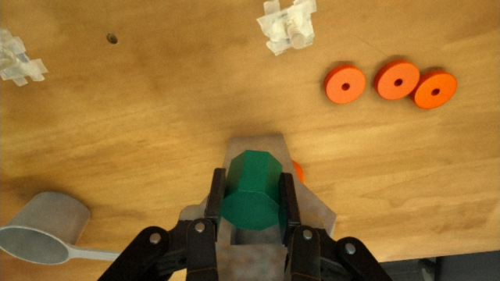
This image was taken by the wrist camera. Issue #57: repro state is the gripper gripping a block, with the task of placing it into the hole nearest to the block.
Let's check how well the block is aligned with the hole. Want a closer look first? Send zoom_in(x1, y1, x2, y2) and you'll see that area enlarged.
zoom_in(190, 160, 310, 280)
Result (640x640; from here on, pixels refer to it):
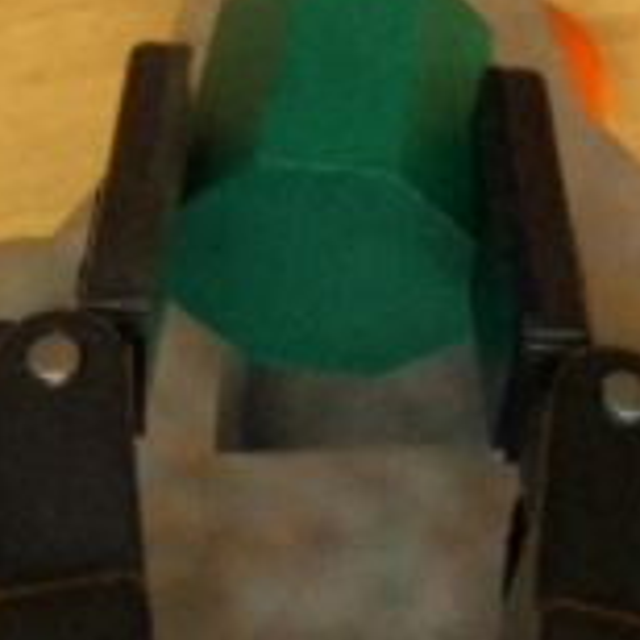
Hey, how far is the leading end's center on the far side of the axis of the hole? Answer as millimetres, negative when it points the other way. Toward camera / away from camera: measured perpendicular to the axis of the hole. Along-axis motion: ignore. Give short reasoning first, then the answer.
Leading end at [332, 249], hole at [365, 311]
Gap along the axis ≈ 13.6 mm
Pushed straight in, it lands at [339, 310]
Its miss has a component of 3.9 px to the far side
Scale that way ≈ 5.96 px/mm
Offset = 3.9 / 5.96 = 0.7 mm
Answer: 0.7
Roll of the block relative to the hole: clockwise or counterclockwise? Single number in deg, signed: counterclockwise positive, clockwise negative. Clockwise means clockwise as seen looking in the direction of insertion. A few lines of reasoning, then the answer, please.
Across its leading end, its midline runs from [265, 241] to [399, 257]
Matched to the hole, that would run from [264, 247] to [399, 250]
So it's rolled about 6° clockwise
Answer: -6
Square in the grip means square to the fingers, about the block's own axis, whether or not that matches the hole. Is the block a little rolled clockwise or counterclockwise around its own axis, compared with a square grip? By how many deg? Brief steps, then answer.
Across its leading end, its midline runs from [265, 241] to [399, 257]
Square in the fingers, that would run from [264, 247] to [399, 251]
So it's rolled about 6° clockwise
Answer: Clockwise, 6 degrees
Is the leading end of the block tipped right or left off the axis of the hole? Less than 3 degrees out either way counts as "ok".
Left
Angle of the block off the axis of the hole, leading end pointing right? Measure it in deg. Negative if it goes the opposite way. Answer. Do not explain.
-7
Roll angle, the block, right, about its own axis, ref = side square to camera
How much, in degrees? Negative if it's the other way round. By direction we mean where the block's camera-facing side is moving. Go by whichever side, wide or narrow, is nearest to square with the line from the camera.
-4
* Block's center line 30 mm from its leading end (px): [340, 92]
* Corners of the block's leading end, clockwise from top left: [284, 138], [408, 152], [388, 381], [242, 364]
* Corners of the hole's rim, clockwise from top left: [232, 205], [494, 191], [527, 440], [213, 454]
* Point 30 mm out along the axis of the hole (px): [350, 168]
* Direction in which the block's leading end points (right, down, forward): [-0.03, 0.80, 0.59]
